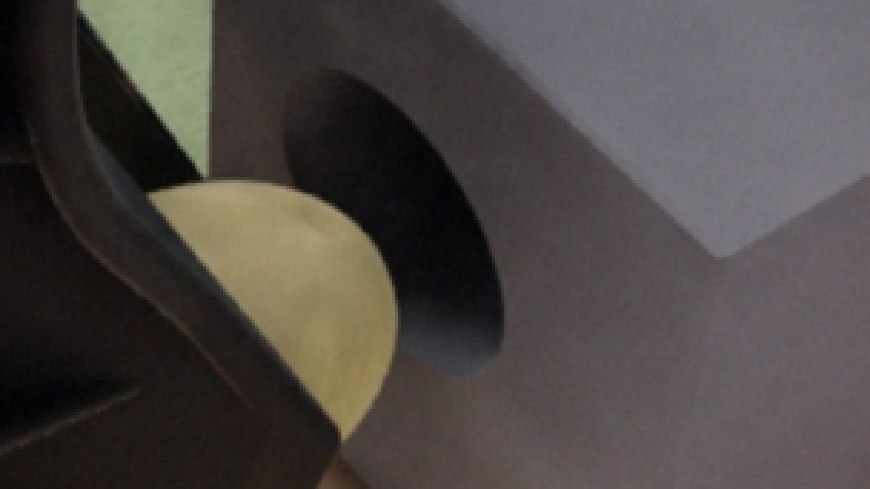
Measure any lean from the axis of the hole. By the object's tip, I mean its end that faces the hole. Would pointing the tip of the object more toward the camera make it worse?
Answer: No

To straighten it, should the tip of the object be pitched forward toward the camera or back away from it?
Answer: The tip should be pitched forward toward the camera.

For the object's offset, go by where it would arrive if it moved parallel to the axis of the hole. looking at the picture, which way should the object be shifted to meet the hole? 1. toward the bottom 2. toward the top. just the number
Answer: 2

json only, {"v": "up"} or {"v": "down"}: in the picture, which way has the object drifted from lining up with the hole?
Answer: {"v": "down"}

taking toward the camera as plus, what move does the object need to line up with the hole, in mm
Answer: +3.2 mm

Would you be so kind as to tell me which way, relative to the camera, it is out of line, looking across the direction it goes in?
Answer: Away from the camera
